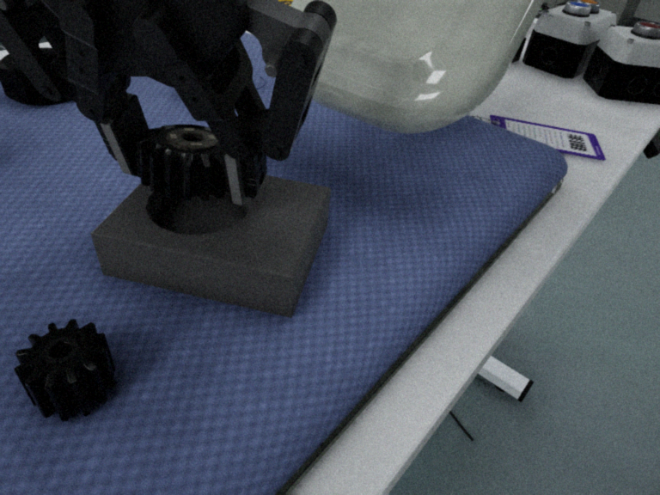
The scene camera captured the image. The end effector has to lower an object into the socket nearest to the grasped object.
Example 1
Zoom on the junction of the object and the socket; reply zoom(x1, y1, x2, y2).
zoom(60, 100, 270, 310)
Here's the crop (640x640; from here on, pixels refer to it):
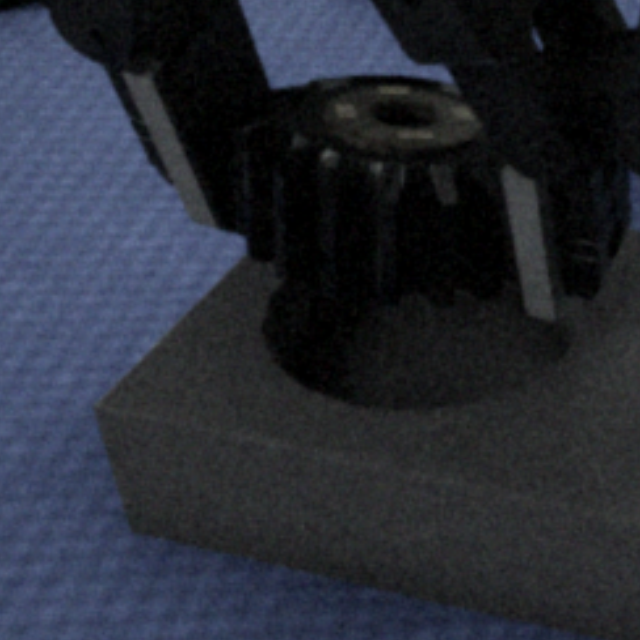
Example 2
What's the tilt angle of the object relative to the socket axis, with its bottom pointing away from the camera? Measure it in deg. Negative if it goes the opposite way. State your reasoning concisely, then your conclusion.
Bottom at (401, 238)
20 mm back along its center line: (404, 128)
If it were straight, that would be at (389, 133)
The difference has a component of 6.0 px away from the camera
At about 3.01 px/mm, that's 6.0 / 3.01 = 2.0 mm
Its top leans asin(2.0 / 20) = 6° that way, so its bottom points towards the camera
So: -6
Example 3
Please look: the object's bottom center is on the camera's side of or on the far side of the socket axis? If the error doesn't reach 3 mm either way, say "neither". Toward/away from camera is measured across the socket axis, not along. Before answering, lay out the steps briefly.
Bottom at (401, 238), socket at (425, 313)
Gap along the axis ≈ 10.4 mm
Pushed straight in, it lands at (407, 288)
Its miss has a component of 26.2 px away from the camera
Scale that way ≈ 3.3 px/mm
Offset = 26.2 / 3.3 = 7.9 mm
So: Far side
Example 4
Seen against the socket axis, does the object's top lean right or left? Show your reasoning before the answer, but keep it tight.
Bottom at (401, 238)
20 mm back along its center line: (404, 128)
If it were straight, that would be at (389, 133)
The difference has a component of 15.9 px right
At about 6.37 px/mm, that's 15.9 / 6.37 = 2.5 mm
Its top leans asin(2.5 / 20) = 7° that way, so its bottom points left
So: Right
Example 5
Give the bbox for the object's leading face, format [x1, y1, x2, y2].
[237, 175, 554, 312]
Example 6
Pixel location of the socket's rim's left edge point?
(261, 326)
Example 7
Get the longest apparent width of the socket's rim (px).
320
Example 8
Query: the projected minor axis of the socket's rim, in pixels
178
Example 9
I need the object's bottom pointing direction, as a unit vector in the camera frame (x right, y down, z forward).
[-0.18, 0.83, 0.54]
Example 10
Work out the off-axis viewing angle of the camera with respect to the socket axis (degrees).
55
